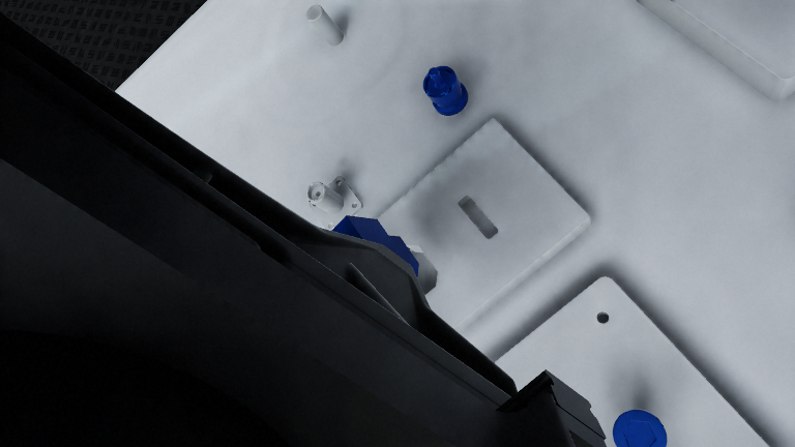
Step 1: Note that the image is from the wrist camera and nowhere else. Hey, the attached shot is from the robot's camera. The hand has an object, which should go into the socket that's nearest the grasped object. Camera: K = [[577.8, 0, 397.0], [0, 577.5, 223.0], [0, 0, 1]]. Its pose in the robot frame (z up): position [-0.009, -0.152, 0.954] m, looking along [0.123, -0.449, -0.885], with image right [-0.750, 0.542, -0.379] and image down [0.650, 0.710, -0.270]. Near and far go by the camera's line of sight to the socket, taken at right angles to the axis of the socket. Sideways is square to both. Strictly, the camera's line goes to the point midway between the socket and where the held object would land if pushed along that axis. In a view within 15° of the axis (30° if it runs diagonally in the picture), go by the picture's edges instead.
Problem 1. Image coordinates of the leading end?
x=400, y=258
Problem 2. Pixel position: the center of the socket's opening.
x=416, y=268
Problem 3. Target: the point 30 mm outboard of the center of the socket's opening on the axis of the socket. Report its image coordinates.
x=381, y=247
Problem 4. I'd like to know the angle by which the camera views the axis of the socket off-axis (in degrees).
23.7°
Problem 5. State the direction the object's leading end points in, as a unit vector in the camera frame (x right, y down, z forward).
[0.51, 0.06, 0.86]
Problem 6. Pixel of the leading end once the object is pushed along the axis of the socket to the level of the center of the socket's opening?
x=416, y=267
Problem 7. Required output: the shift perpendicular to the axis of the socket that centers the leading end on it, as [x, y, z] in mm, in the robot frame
[0.1, 0.2, 0.0]
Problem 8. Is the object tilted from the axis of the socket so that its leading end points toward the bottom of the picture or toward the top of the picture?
Up
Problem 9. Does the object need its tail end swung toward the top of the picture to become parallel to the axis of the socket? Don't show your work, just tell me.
Yes
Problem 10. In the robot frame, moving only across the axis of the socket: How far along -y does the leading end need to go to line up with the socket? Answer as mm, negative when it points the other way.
-0.2
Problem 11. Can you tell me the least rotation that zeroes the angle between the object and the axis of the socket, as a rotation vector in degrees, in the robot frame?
[4, -14, 0]
